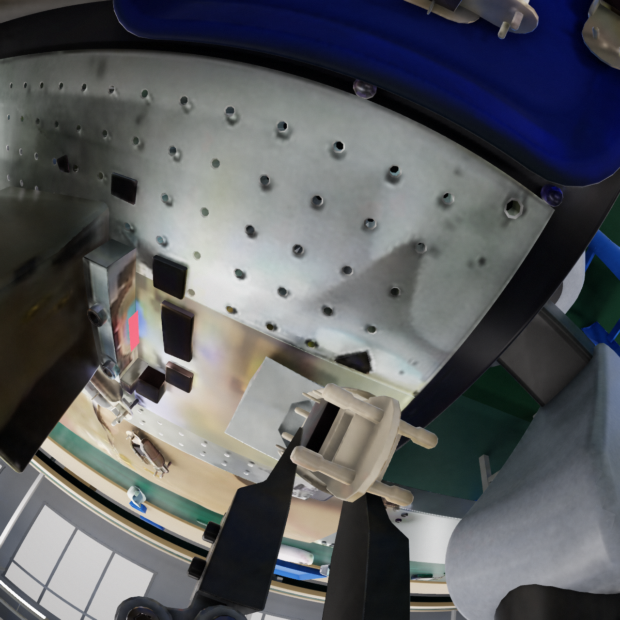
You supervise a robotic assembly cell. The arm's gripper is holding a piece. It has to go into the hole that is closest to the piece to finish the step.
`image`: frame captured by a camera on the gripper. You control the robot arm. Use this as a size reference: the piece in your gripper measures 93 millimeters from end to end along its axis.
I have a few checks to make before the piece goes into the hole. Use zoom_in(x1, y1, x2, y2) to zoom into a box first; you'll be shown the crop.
zoom_in(230, 350, 390, 510)
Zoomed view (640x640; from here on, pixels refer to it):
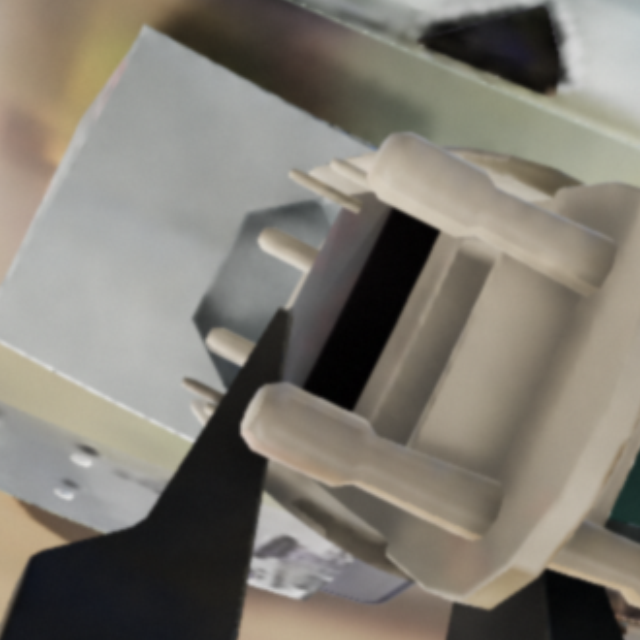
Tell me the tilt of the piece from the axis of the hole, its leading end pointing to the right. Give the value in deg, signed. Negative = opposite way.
0
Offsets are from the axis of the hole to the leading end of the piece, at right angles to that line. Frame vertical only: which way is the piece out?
Toward the bottom
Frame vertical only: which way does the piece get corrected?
Toward the top
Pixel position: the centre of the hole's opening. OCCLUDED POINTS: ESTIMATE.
(284, 297)
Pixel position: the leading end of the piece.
(290, 315)
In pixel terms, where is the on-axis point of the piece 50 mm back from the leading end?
(400, 350)
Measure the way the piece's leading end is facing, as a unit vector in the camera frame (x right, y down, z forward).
[-0.21, 0.31, 0.93]
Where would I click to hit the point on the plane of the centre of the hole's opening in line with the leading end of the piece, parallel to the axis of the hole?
(280, 312)
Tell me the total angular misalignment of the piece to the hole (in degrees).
0°
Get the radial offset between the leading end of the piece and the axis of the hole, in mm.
1.9 mm
